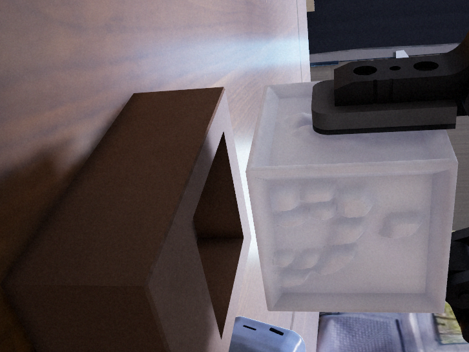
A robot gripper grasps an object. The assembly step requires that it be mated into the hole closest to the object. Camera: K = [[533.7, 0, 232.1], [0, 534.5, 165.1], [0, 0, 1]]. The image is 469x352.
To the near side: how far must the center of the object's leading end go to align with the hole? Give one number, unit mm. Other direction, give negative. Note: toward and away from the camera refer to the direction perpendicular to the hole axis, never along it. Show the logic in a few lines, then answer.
Leading end at (265, 193), hole at (222, 231)
Gap along the axis ≈ 19.8 mm
Pushed straight in, it lands at (207, 194)
Its miss has a component of 14.6 px to the near side
Scale that way ≈ 0.73 px/mm
Offset = 14.6 / 0.73 = 20.0 mm
=> -20.0

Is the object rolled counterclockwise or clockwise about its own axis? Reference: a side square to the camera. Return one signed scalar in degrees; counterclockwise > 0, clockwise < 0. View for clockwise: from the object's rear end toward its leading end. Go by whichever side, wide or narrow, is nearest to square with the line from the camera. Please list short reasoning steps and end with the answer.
Across its leading end, its midline runs from (255, 121) to (274, 254)
Square to the camera, that would run from (262, 112) to (268, 275)
So it's rolled about 36° counterclockwise
=> 36

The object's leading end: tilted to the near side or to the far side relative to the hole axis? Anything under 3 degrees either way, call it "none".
none

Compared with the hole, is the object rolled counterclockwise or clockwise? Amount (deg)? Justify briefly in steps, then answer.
Across its leading end, its midline runs from (255, 121) to (274, 254)
Matched to the hole, that would run from (255, 122) to (274, 253)
So it's rolled about 1° clockwise
=> clockwise, 1 degree

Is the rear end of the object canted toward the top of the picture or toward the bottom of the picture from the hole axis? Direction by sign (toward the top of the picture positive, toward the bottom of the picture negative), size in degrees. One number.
1

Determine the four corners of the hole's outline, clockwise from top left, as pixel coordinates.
(223, 130), (243, 237), (221, 340), (191, 222)

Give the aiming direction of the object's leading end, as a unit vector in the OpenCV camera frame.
[-0.98, 0.04, 0.20]

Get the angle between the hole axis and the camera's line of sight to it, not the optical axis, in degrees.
76 degrees

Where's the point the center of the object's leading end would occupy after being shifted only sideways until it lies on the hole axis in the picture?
(275, 231)
